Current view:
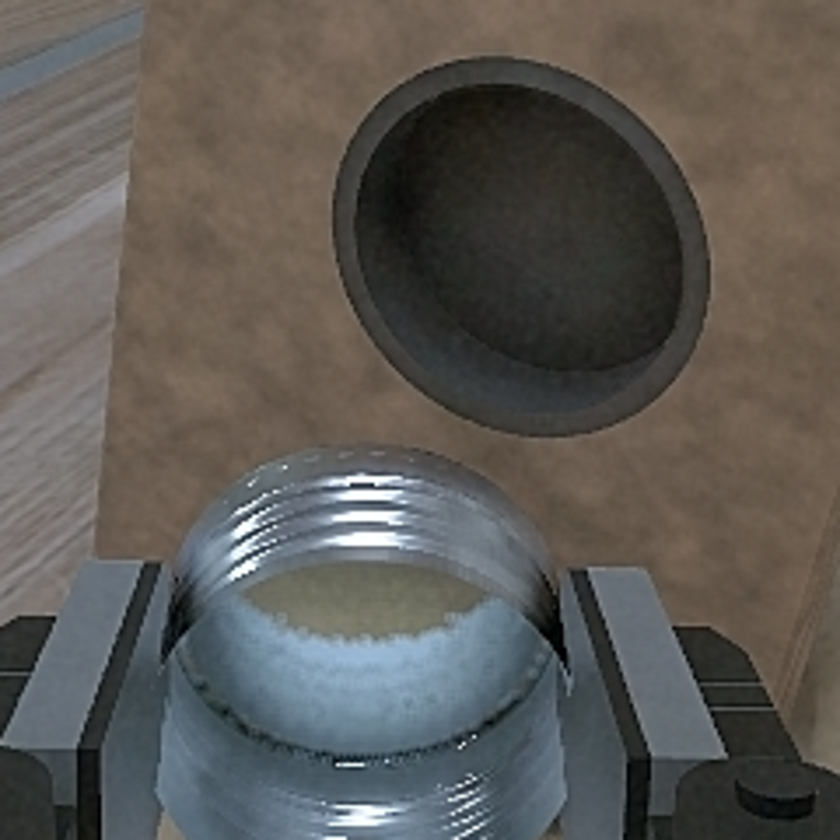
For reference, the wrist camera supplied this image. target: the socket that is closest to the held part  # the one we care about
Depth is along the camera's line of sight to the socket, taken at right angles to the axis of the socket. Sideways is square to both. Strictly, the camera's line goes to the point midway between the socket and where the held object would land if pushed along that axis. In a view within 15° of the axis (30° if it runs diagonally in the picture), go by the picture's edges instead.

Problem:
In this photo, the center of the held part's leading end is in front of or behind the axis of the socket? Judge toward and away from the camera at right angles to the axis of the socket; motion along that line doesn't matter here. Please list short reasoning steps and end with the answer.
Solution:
Leading end at [364, 607], socket at [512, 253]
Gap along the axis ≈ 37.5 mm
Pushed straight in, it lands at [518, 428]
Its miss has a component of 122.5 px away from the viewer
Scale that way ≈ 8.0 px/mm
Offset = 122.5 / 8.0 = 15.3 mm
So: behind
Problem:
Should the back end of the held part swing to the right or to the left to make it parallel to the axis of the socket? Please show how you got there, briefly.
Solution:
Leading end at [364, 607]
10 mm back along its center line: [363, 677]
If it were straight, that would be at [312, 667]
The difference has a component of 43.9 px to the right
At about 11.86 px/mm, that's 43.9 / 11.86 = 3.7 mm
Its back end leans asin(3.7 / 10) = 22° that way, so its leading end points to the left
So: left
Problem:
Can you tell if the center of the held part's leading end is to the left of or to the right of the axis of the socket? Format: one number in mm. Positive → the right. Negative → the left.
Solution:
13.0
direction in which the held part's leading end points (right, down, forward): [-0.01, -0.41, 0.91]
